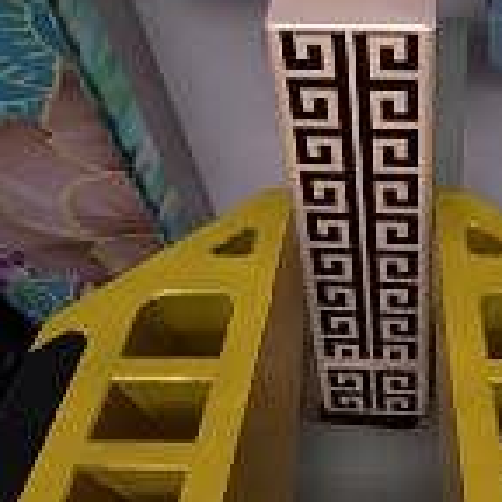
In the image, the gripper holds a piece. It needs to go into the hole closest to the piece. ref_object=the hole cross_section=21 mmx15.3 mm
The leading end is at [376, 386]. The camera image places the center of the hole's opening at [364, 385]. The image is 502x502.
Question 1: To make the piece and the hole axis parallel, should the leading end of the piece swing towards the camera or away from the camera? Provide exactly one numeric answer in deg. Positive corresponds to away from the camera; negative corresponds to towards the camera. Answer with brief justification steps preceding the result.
Leading end at [376, 386]
50 mm back along its center line: [364, 189]
If it were straight, that would be at [363, 255]
The difference has a component of 70.5 px away from the camera
At about 6.59 px/mm, that's 70.5 / 6.59 = 10.7 mm
Its back end leans asin(10.7 / 50) = 12° that way, so its leading end points towards the camera
So: +12
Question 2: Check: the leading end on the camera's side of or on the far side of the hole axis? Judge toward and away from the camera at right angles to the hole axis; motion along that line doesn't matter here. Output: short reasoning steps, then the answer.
Leading end at [376, 386], hole at [364, 385]
Gap along the axis ≈ 3.2 mm
Pushed straight in, it lands at [377, 391]
Its miss has a component of 8.4 px towards the camera
Scale that way ≈ 5.24 px/mm
Offset = 8.4 / 5.24 = 1.6 mm
So: camera's side
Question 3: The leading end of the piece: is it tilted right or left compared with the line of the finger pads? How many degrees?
0 deg
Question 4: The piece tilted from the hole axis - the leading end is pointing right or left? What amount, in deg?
left, 1 deg
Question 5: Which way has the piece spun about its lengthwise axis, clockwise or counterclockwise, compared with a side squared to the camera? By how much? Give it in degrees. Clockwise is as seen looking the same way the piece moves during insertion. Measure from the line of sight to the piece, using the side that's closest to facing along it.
clockwise, 7 deg
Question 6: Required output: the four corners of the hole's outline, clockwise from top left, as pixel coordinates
[313, 342], [424, 350], [419, 430], [302, 421]
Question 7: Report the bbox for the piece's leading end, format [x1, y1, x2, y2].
[323, 355, 427, 419]
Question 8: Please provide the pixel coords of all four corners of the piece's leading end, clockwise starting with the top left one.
[330, 355], [427, 358], [424, 419], [323, 415]
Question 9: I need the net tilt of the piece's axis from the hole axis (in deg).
12 deg
